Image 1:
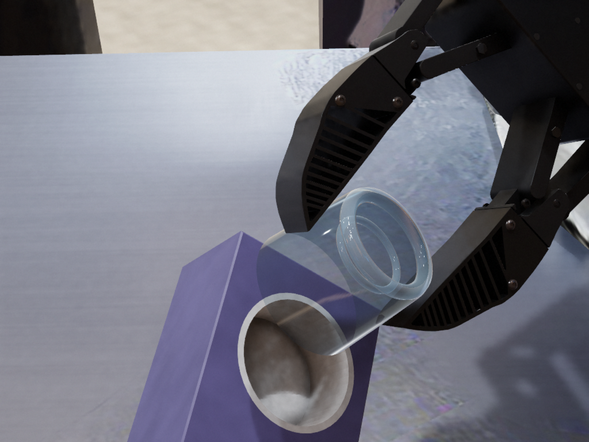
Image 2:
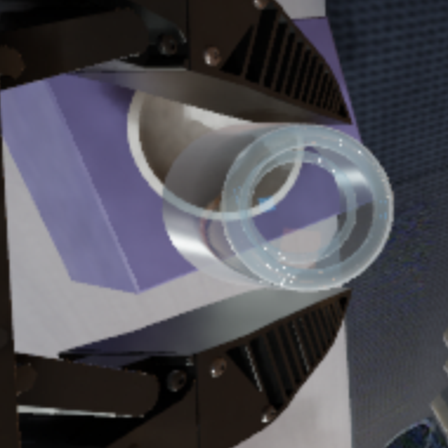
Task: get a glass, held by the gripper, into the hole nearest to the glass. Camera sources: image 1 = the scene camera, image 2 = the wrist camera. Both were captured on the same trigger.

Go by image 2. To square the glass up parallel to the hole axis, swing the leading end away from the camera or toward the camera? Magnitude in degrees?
Toward, 12 deg

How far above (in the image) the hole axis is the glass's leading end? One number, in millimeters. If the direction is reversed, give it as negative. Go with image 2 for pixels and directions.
-21.9

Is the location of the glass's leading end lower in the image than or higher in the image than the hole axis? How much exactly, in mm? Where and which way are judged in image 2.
Lower, 21.9 mm

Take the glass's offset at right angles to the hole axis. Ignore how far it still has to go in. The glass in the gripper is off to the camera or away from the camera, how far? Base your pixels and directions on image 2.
To the camera, 6.8 mm.

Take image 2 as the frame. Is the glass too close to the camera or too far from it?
Too close

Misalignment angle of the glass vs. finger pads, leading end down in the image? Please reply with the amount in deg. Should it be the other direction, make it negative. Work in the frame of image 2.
0

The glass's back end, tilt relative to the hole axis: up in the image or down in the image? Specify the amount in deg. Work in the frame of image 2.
Up, 1 deg
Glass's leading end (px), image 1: (307, 292)
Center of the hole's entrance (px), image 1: (298, 361)
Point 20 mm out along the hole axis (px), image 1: (328, 349)
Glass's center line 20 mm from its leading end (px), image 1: (345, 269)
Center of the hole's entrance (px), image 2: (226, 137)
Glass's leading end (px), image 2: (260, 205)
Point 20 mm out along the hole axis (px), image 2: (260, 135)
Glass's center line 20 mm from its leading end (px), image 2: (284, 206)
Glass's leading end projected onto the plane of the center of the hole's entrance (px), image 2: (210, 203)
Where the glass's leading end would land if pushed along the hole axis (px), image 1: (265, 313)

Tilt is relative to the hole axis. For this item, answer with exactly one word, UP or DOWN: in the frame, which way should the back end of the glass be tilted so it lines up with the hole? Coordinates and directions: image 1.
DOWN

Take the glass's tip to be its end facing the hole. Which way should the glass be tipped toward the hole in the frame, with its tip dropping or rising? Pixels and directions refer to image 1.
rising
